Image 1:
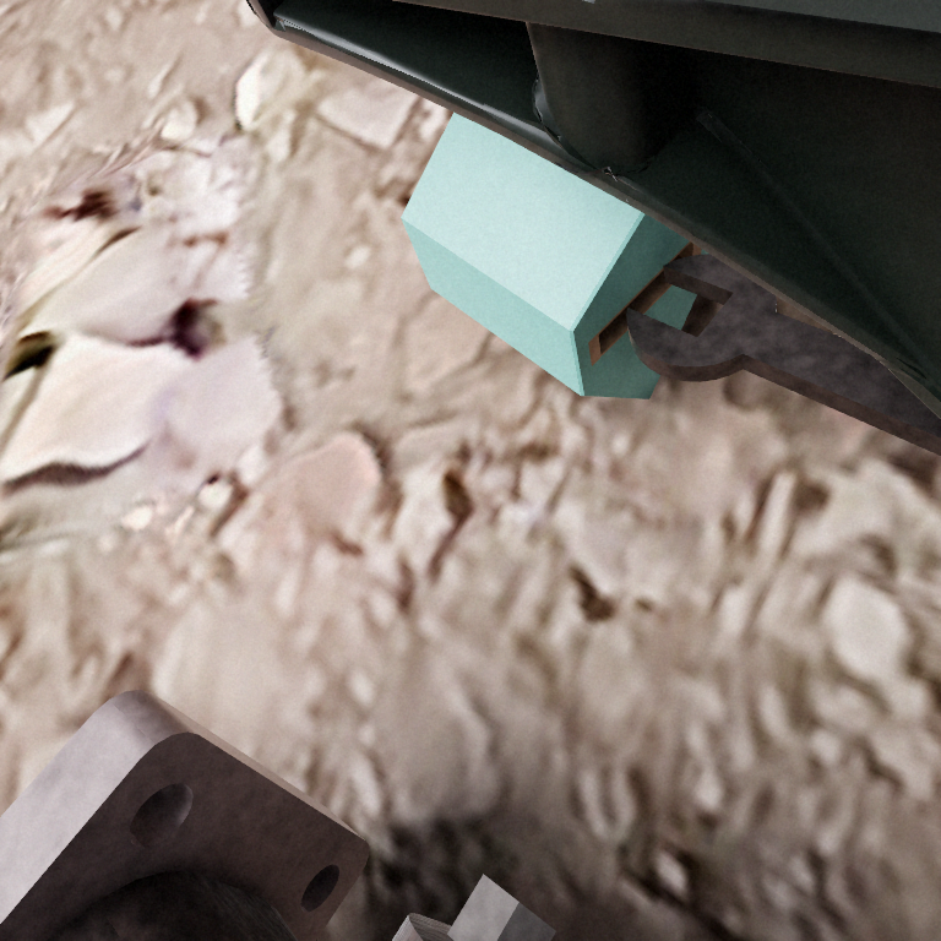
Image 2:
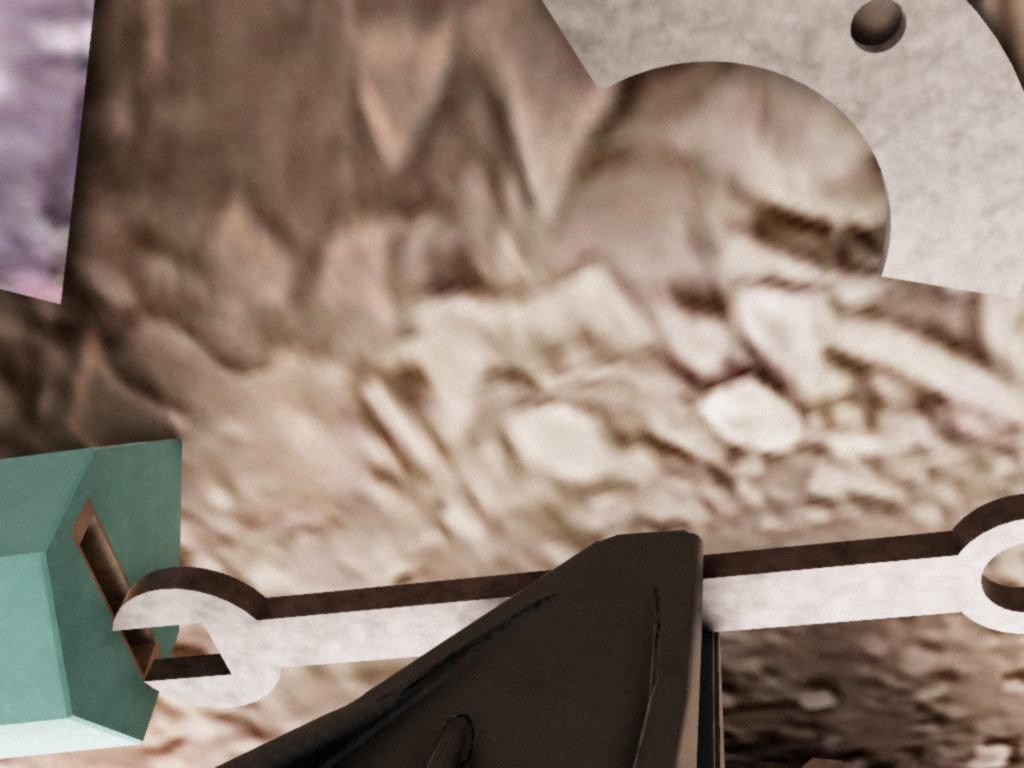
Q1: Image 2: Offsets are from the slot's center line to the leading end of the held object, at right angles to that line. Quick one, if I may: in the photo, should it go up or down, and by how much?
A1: Up, 7 mm

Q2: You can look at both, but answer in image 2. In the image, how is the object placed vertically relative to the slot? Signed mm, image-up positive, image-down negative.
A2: -7 mm

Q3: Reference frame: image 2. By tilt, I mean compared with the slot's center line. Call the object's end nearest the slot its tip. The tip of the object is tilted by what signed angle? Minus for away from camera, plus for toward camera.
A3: -8°

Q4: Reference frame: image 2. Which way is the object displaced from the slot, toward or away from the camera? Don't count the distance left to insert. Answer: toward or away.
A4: toward

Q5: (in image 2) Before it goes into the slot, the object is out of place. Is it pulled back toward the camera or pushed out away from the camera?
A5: Pulled back
